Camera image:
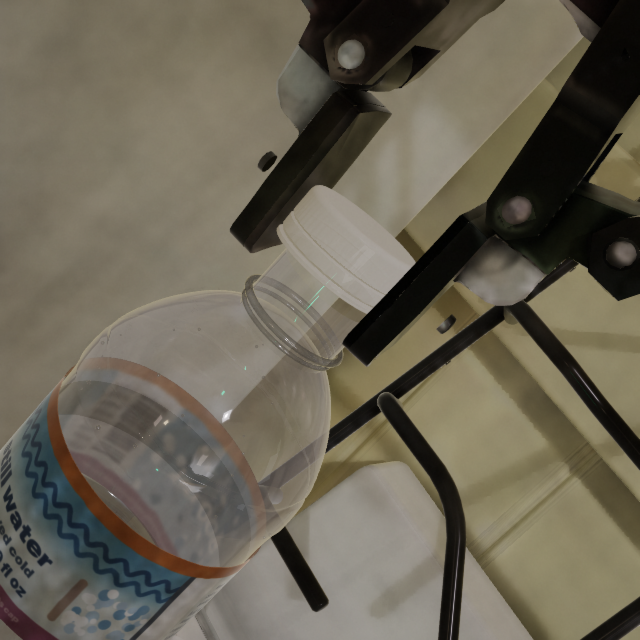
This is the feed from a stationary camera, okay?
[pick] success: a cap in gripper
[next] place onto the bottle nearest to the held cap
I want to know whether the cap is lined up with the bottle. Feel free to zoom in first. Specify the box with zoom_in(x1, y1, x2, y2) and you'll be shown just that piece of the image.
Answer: zoom_in(170, 160, 460, 450)
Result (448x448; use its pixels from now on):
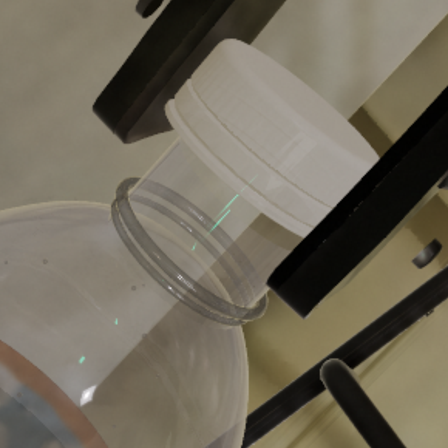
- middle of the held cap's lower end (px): (248, 172)
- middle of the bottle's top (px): (196, 242)
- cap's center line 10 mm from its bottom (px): (295, 115)
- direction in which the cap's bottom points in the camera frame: [-0.63, 0.74, 0.25]
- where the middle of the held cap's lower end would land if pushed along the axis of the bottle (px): (170, 256)
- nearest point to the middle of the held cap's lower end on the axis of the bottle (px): (269, 162)

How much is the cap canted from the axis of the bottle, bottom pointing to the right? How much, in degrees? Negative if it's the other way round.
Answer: +3

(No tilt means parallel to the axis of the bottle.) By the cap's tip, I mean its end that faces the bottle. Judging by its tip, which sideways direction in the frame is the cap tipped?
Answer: Right

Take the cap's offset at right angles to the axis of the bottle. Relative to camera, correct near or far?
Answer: Far

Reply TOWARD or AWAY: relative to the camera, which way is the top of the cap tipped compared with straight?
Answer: AWAY

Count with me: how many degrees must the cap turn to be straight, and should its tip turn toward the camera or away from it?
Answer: 3 degrees, away from the camera.
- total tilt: 4°
